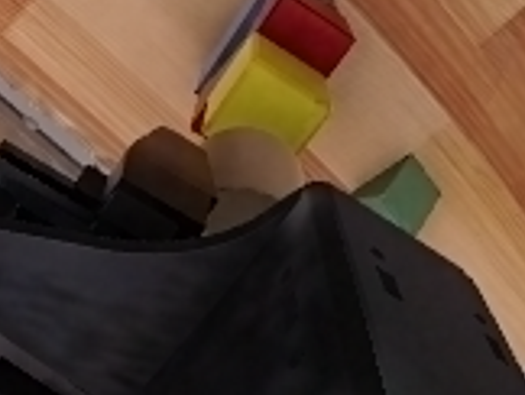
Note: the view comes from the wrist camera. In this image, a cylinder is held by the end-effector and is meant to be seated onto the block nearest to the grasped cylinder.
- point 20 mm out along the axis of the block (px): [265, 153]
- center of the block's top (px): [266, 122]

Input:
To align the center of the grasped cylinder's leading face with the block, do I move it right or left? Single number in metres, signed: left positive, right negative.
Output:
-0.0052

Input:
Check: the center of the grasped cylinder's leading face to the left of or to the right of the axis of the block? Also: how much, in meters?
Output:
0.0052 m left
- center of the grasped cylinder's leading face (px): [243, 179]
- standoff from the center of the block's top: 0.0335 m
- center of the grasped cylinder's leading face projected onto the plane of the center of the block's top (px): [248, 123]
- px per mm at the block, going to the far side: 3.1
